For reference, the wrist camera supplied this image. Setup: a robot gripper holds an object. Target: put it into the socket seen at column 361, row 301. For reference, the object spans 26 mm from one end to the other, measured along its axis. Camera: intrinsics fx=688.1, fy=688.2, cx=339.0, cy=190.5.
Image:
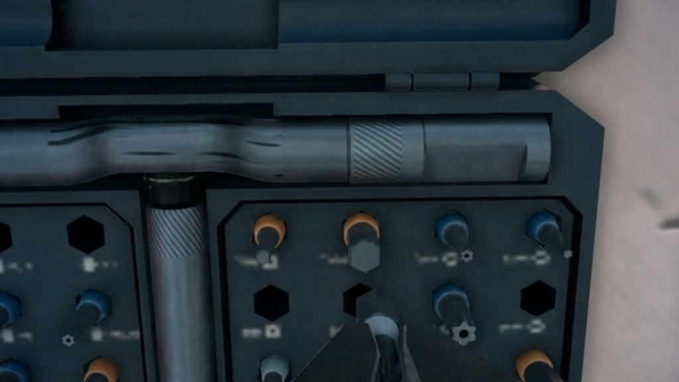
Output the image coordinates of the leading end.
(374, 306)
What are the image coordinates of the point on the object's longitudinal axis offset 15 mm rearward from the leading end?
(381, 350)
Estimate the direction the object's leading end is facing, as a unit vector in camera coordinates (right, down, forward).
[-0.02, -0.27, 0.96]
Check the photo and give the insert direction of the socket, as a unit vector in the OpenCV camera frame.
[-0.02, -0.26, 0.96]
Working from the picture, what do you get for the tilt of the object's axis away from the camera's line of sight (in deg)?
26
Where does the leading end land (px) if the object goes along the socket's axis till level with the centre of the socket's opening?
(367, 265)
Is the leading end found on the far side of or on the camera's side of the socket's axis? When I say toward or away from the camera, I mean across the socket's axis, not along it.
camera's side
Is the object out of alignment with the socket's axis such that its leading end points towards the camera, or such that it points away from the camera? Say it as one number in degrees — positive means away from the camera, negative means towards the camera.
-1
